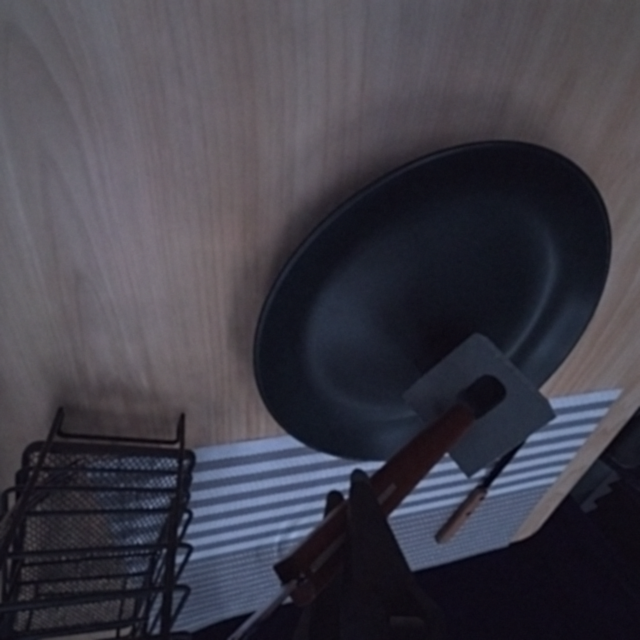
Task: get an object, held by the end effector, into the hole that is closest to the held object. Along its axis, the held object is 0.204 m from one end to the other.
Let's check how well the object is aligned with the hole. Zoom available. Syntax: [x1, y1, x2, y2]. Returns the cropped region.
[370, 320, 540, 490]
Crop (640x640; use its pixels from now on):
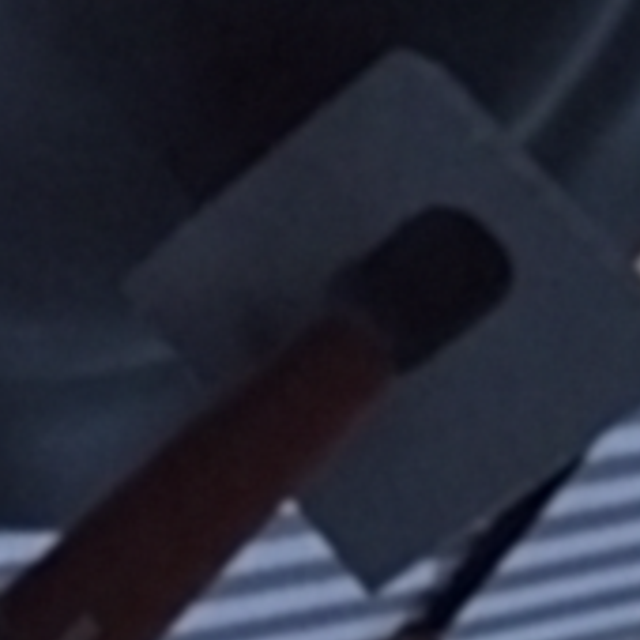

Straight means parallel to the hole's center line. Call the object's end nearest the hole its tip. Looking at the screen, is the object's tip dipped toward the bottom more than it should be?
No

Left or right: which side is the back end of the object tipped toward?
Left

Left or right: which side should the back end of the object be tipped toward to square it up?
Right

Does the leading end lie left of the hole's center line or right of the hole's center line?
Left

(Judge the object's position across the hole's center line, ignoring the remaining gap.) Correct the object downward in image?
No

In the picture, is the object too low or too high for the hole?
It's too low in the picture.

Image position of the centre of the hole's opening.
(418, 284)

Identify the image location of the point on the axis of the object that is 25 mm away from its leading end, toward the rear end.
(227, 469)

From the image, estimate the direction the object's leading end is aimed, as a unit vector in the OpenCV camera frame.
[0.66, -0.21, 0.72]

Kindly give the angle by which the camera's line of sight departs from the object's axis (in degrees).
35

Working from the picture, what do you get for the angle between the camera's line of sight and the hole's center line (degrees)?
8

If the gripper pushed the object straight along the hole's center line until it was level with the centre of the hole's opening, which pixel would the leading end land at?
(332, 366)

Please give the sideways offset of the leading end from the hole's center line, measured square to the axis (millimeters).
13.6
